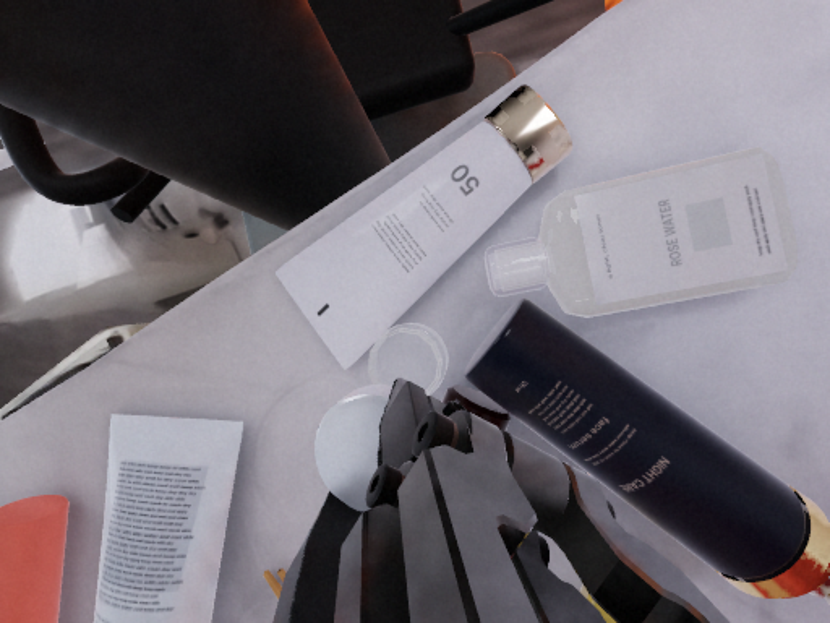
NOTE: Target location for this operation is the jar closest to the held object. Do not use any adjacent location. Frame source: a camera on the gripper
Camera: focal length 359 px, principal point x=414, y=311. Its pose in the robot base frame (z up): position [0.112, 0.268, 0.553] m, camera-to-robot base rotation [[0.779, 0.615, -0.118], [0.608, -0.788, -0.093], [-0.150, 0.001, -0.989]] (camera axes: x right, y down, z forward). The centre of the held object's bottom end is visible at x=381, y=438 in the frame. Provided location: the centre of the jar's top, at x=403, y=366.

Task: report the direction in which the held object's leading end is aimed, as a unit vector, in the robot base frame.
[0.00, 0.05, -1.00]

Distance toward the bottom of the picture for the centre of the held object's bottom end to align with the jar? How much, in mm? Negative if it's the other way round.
-18

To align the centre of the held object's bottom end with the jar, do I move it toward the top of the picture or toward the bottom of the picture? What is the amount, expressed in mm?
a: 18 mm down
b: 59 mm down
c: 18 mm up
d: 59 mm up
c

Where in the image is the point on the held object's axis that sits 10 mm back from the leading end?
x=372, y=452

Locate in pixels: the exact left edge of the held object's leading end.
x=329, y=435

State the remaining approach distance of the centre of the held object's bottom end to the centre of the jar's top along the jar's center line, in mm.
Hard to tell when looking along the axis: about 24 to 41 mm. A look from the side would help.

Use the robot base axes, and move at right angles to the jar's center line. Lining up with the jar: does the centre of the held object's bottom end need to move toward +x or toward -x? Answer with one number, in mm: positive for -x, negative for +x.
11

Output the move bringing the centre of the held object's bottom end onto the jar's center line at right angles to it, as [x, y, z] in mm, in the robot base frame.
[-10.8, 14.4, 0.0]

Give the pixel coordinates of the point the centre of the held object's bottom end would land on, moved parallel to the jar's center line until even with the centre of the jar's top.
x=402, y=408

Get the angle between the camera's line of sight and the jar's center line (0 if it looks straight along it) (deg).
13.6

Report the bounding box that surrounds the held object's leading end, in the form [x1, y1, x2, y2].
[329, 383, 436, 493]

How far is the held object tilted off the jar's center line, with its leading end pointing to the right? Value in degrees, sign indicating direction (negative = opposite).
2.0

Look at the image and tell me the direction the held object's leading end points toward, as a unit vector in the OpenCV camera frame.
[0.18, -0.04, 0.98]
